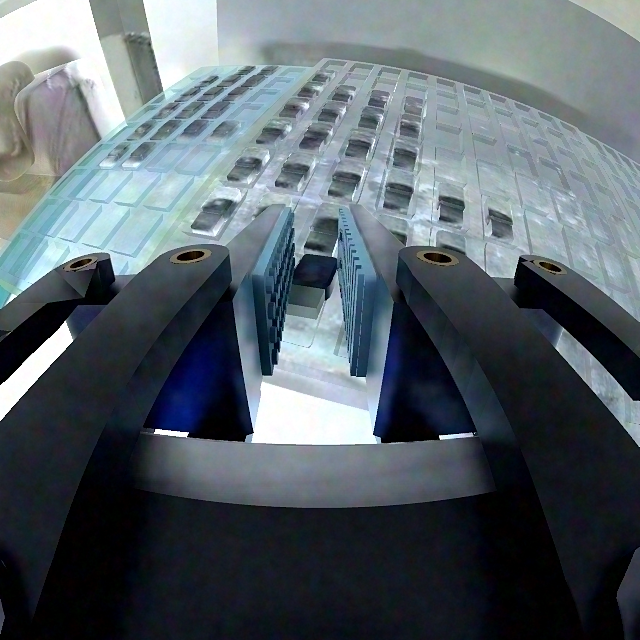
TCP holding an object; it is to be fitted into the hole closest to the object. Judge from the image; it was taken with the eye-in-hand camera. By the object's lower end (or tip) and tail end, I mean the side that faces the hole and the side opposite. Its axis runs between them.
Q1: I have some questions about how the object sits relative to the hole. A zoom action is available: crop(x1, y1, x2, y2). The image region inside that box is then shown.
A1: crop(190, 240, 360, 410)
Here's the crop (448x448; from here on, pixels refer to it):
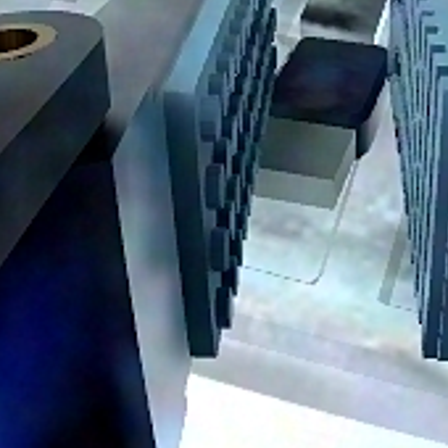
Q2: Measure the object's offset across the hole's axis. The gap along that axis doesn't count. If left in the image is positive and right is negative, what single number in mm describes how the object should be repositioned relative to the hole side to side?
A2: +4 mm
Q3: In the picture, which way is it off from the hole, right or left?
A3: right
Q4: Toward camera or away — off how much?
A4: 2 mm toward the camera.
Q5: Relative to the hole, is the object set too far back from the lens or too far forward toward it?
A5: Too far forward toward the lens, 2 mm.
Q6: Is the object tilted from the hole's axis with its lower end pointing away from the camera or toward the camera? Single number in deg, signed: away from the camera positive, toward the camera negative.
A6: -20
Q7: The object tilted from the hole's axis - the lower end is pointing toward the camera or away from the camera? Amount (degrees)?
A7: Toward, 20 degrees
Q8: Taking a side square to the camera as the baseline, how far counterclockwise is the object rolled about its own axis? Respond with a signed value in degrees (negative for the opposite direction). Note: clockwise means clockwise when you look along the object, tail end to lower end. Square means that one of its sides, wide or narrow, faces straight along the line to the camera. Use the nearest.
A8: -17
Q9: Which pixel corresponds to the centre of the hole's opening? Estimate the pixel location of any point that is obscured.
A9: (287, 158)
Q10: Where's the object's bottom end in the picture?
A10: (319, 139)
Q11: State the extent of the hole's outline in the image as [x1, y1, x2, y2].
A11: [177, 50, 386, 285]
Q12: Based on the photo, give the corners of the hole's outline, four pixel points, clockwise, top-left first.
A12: (260, 50), (386, 79), (319, 285), (177, 246)
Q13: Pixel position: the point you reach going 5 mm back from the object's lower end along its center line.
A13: (318, 107)
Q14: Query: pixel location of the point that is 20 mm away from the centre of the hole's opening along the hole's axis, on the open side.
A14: (279, 68)
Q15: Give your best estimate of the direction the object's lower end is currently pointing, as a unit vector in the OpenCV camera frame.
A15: [0.00, 0.75, 0.66]
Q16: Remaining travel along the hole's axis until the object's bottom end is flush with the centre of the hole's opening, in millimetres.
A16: 8 mm
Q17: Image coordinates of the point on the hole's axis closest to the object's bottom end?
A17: (284, 126)
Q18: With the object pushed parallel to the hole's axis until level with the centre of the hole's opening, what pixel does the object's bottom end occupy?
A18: (319, 170)
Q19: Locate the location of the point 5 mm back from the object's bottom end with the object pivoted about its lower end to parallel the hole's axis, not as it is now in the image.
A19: (318, 117)
